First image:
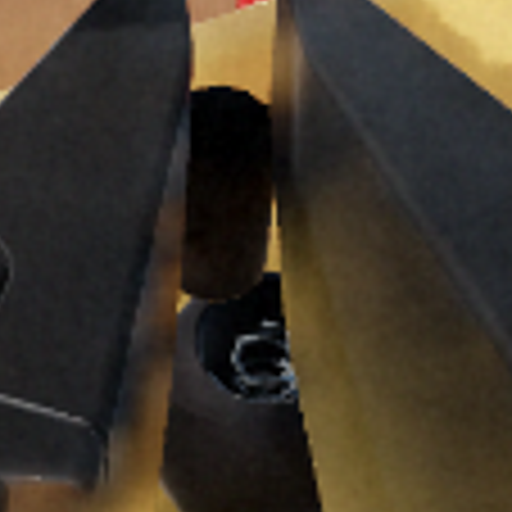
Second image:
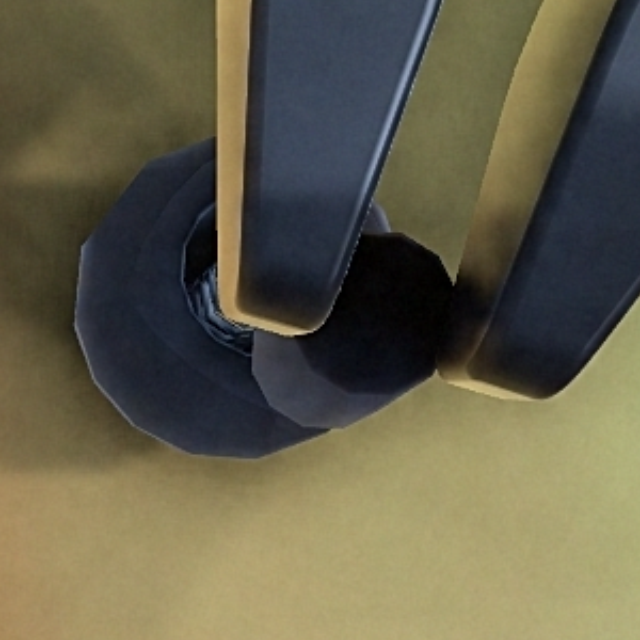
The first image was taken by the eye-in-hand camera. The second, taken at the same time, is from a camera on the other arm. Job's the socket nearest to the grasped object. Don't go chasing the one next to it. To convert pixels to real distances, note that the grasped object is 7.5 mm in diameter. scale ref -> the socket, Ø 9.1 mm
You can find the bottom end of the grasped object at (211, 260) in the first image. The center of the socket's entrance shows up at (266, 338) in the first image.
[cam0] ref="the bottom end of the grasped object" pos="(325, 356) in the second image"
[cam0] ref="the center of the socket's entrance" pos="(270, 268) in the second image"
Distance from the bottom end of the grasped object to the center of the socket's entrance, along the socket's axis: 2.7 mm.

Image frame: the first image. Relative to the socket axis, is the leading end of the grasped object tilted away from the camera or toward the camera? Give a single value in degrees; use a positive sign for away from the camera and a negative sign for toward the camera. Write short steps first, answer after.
Leading end at (211, 260)
10 mm back along its center line: (220, 150)
If it were straight, that would be at (206, 157)
The difference has a component of 6.7 px away from the camera
At about 11.53 px/mm, that's 6.7 / 11.53 = 0.6 mm
Its back end leans asin(0.6 / 10) = 3° that way, so its leading end points toward the camera
So: -3
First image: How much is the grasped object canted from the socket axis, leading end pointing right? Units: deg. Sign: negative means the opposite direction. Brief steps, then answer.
Leading end at (211, 260)
10 mm back along its center line: (220, 150)
If it were straight, that would be at (206, 157)
The difference has a component of 14.6 px right
At about 15.02 px/mm, that's 14.6 / 15.02 = 1.0 mm
Its back end leans asin(1.0 / 10) = 6° that way, so its leading end points left
So: -6
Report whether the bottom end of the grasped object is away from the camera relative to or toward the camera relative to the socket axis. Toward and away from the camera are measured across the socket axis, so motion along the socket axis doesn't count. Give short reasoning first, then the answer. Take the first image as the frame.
The first image: leading end at (211, 260), socket at (266, 338)
The second image: leading end at (325, 356), socket at (270, 268)
Let g be the gap along the axis, d the offset away from the first image's camera, and s the offset to the right in the first image
s ≈ -3.6 mm
In the first image it looks 4.9 mm out along the axis: 0.61 g + 0.79 d + 0.02 s = 4.9
In the second image it looks -0.6 mm out along the axis: 0.34 g - 0.8 d - 0.49 s = -0.6
Solving: g = 2.8 mm, d = 4.1 mm
So: Away
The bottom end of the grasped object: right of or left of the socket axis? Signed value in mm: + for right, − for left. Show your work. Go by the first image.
Leading end at (211, 260), socket at (266, 338)
Gap along the axis ≈ 2.7 mm
Pushed straight in, it lands at (212, 287)
Its miss has a component of 52.3 px left
Scale that way ≈ 14.52 px/mm
Offset = 52.3 / 14.52 = 3.6 mm
So: -3.6
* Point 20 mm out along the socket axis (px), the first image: (261, 123)
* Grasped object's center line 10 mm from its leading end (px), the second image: (364, 321)
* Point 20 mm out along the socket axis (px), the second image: (394, 165)
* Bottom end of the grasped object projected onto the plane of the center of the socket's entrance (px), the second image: (310, 365)
